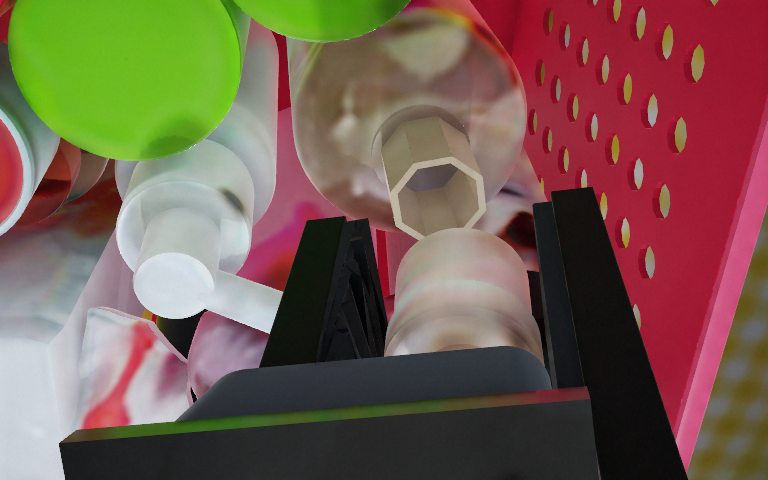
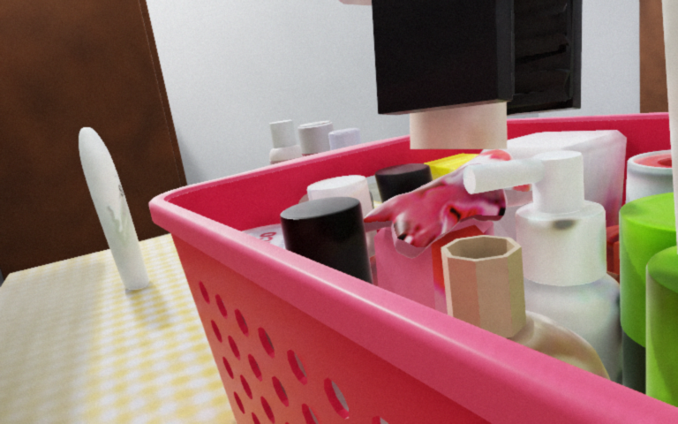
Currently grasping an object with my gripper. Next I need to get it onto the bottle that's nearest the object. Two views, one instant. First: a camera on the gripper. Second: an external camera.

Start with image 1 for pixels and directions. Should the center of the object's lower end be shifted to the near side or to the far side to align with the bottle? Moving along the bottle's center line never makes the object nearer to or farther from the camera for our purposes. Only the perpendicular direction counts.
near side
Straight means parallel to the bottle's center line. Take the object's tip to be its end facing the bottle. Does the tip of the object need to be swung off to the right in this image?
No.
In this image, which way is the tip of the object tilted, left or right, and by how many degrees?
Right, 10 degrees
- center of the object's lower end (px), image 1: (461, 285)
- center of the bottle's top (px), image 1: (438, 202)
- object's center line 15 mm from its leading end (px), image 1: (459, 334)
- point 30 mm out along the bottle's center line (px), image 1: (464, 281)
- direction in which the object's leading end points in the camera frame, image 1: [0.10, -0.49, 0.86]
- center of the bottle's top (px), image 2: (479, 247)
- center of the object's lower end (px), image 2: (457, 149)
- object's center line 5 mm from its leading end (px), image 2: (458, 128)
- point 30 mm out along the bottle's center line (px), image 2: (469, 130)
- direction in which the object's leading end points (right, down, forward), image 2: [0.00, 0.99, 0.12]
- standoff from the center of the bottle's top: 26 mm
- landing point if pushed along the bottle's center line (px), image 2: (466, 245)
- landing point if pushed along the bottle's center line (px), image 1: (440, 218)
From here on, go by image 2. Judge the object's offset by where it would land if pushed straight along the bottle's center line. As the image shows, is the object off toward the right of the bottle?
No
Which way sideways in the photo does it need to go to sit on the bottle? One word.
right
